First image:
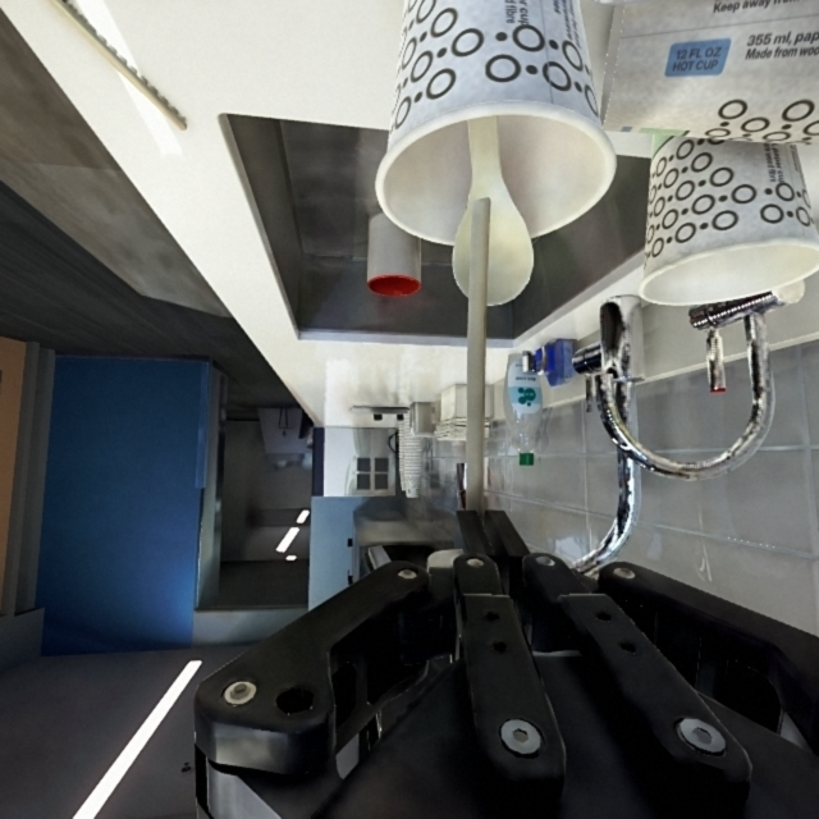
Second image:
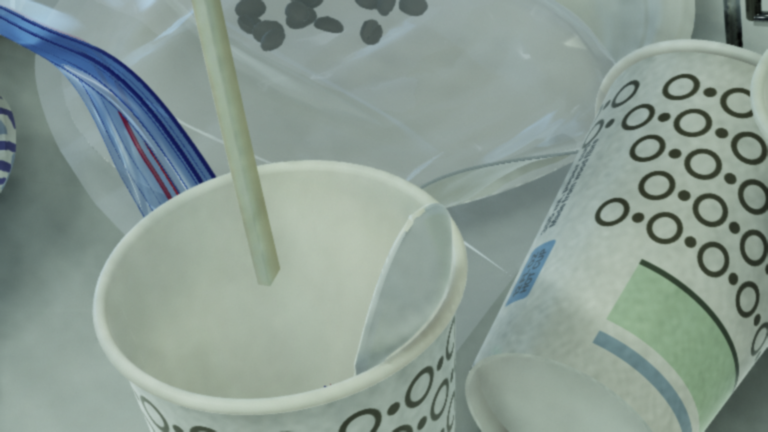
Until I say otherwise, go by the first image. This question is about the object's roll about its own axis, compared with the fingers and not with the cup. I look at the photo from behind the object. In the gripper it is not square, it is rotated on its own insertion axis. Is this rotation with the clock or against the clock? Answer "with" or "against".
against

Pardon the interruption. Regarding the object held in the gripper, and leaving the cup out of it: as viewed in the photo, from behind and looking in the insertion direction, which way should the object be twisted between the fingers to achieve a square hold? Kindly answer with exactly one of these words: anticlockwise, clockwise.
clockwise

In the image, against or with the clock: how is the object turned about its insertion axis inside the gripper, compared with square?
against the clock

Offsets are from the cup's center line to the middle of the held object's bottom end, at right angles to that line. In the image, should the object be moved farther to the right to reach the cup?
Yes

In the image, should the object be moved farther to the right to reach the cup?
Yes
